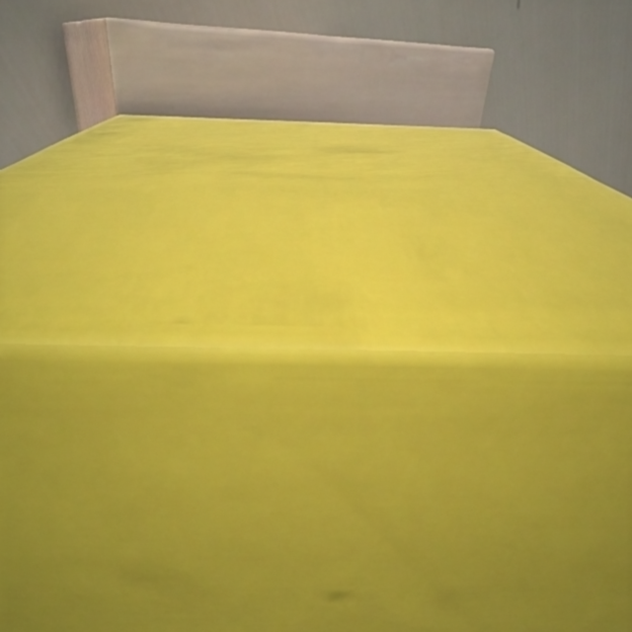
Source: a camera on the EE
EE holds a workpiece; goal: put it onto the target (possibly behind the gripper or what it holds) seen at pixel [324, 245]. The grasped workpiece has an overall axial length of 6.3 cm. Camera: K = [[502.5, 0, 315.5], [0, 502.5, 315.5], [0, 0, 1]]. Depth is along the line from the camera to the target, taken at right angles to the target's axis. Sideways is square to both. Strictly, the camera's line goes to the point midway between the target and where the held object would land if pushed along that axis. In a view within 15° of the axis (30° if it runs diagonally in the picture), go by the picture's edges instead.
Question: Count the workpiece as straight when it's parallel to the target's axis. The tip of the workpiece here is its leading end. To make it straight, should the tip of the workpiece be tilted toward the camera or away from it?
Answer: The tip should be tilted 20° toward the camera.

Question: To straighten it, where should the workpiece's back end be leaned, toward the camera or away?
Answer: It should be leaned away from the camera.

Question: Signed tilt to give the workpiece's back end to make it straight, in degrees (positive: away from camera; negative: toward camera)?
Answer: +20°

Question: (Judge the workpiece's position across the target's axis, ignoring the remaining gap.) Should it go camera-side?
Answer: No.

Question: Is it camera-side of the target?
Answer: Yes.

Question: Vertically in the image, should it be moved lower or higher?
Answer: Higher

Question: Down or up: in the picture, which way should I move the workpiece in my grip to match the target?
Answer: up

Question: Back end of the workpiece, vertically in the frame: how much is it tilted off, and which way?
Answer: 18°, down
